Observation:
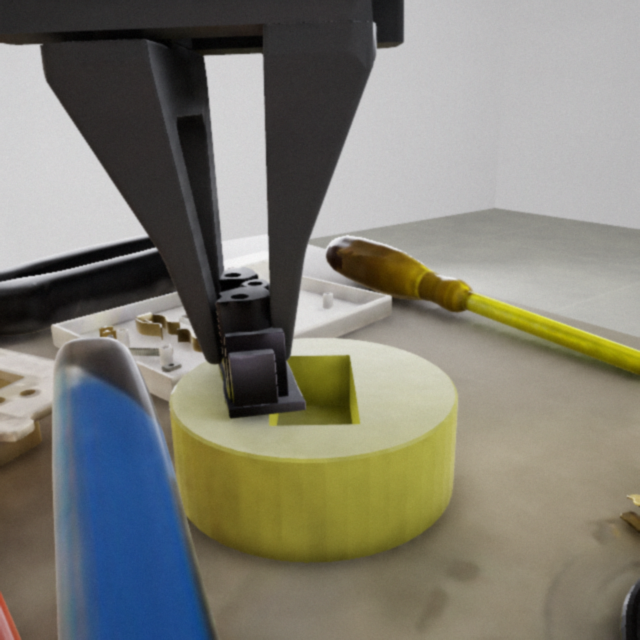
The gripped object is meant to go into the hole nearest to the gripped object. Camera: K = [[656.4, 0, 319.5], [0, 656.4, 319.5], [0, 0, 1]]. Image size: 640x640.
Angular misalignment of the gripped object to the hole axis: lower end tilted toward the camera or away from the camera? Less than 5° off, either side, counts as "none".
none

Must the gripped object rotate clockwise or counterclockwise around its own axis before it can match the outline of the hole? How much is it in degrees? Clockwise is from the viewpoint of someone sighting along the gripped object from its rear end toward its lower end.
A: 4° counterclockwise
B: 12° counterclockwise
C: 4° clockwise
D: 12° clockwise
D

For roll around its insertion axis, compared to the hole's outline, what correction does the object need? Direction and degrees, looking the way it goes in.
Clockwise 12°

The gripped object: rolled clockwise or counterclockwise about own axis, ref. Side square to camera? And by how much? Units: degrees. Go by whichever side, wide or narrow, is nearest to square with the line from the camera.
6° counterclockwise

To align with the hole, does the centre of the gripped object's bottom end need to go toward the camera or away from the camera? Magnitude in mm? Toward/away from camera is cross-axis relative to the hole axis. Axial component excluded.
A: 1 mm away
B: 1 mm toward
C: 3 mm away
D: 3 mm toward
D

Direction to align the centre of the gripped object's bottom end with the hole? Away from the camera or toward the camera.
Toward

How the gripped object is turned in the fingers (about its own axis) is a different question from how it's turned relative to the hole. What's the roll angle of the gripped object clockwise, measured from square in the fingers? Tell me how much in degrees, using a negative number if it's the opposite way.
-12
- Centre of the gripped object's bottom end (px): (256, 380)
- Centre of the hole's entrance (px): (313, 386)
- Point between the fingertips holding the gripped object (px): (250, 354)
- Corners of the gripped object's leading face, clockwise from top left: (215, 355), (279, 349), (306, 410), (227, 419)
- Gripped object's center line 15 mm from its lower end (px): (254, 327)
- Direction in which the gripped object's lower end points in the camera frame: [0.01, 0.94, 0.33]
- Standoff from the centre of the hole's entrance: 1 mm
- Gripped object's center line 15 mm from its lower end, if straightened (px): (254, 327)
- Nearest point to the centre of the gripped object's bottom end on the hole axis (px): (313, 382)
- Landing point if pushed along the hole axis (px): (256, 384)
